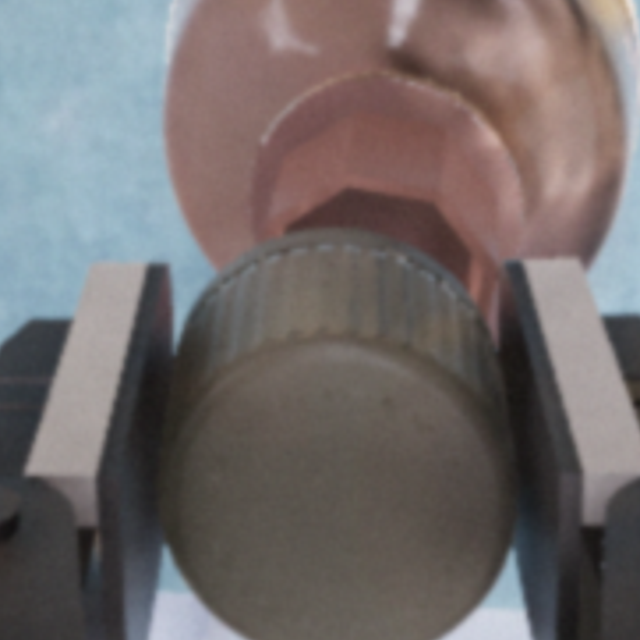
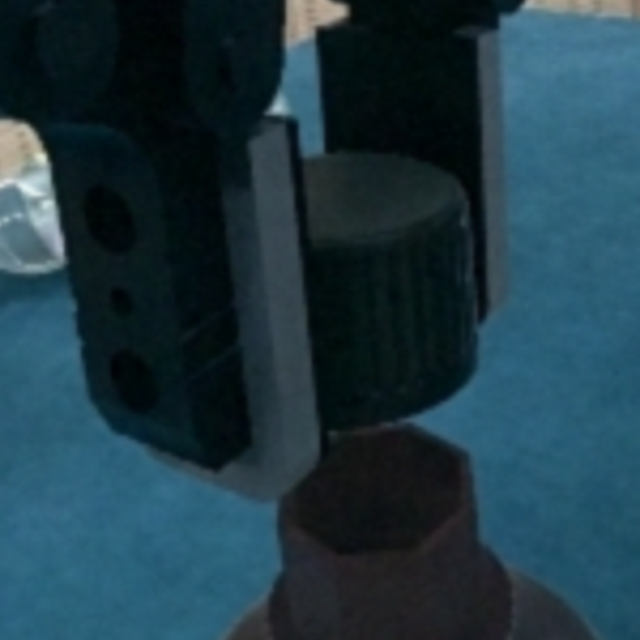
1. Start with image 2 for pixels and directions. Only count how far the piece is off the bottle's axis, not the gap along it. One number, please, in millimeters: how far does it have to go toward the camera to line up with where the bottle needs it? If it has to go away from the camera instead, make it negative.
-1.4 mm

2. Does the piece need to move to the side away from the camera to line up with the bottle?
Yes

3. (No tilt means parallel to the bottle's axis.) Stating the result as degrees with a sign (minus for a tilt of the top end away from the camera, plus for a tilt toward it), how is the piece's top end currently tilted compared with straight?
-4.4°

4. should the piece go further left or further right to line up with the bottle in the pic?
further right

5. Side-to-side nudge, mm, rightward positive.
1.8 mm

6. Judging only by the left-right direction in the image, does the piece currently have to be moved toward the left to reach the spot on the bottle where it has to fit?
No
